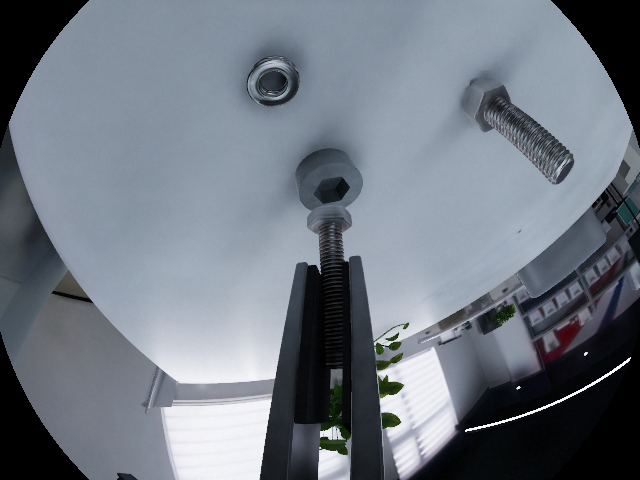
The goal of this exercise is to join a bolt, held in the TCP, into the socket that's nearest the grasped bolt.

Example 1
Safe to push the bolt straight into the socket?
Not yet. Tilt the bolt's back end 13.4° right and 9.0° toward the camera, pivoting on its leading end. Move the bolt 5.3 mm right and 9.5 mm away from the camera. Then slide it straight in.
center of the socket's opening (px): (332, 190)
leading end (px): (329, 215)
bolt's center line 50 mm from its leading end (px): (337, 340)
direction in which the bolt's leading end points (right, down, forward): [-0.05, -0.92, 0.39]
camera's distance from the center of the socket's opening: 11.8 cm
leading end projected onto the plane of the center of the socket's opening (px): (317, 181)
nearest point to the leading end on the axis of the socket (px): (345, 223)
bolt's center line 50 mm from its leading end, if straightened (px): (368, 332)
